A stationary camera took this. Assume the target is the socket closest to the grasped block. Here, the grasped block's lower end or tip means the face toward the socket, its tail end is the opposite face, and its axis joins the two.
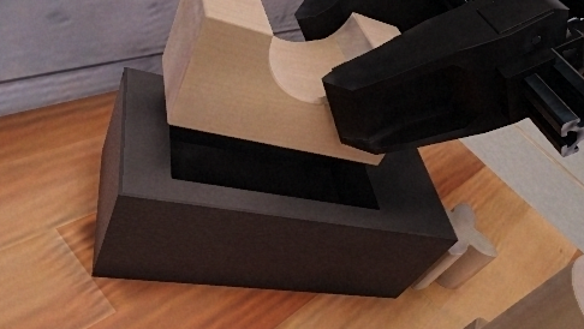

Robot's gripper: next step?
Tilt the grasped block's tail end 5° closer to the camera, pivoting on its lower end. Shift the grasped block 6.7 mm right and 2.5 mm farther from the camera. Then guide it straight in.

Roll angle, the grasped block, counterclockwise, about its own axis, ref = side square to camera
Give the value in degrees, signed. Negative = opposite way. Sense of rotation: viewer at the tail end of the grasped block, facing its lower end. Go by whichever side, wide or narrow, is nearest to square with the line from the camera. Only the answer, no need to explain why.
26
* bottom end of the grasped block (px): [271, 113]
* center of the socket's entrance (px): [276, 153]
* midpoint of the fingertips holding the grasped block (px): [322, 78]
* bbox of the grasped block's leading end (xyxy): [161, 58, 377, 166]
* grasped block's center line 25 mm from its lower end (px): [309, 36]
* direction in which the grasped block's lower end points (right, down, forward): [-0.40, 0.71, 0.58]
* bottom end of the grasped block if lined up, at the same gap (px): [294, 120]
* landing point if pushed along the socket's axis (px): [253, 147]
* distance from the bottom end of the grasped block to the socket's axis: 7.1 mm
